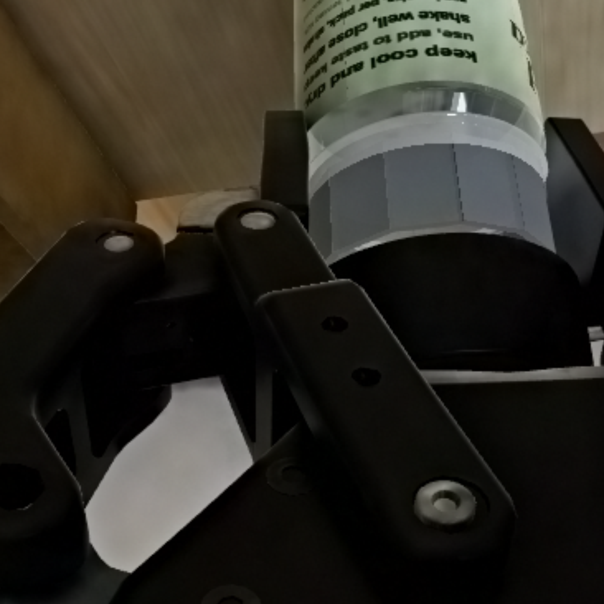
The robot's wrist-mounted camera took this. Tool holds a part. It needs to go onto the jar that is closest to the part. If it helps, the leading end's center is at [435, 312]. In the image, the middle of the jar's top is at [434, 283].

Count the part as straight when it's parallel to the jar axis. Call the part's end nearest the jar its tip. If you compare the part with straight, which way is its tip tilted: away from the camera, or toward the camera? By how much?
Away from the camera, 4 degrees
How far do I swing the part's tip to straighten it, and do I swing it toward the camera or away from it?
4°, toward the camera
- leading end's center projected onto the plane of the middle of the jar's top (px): [432, 278]
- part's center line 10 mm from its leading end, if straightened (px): [441, 368]
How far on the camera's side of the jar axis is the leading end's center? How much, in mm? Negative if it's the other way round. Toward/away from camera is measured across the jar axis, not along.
2.0
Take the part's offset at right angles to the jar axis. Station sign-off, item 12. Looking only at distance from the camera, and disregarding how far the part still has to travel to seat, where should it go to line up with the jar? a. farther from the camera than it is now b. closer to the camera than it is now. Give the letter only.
a
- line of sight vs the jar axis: 64°
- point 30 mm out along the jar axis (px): [450, 451]
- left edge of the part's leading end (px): [290, 326]
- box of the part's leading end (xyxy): [289, 231, 579, 374]
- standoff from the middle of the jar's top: 6.4 mm
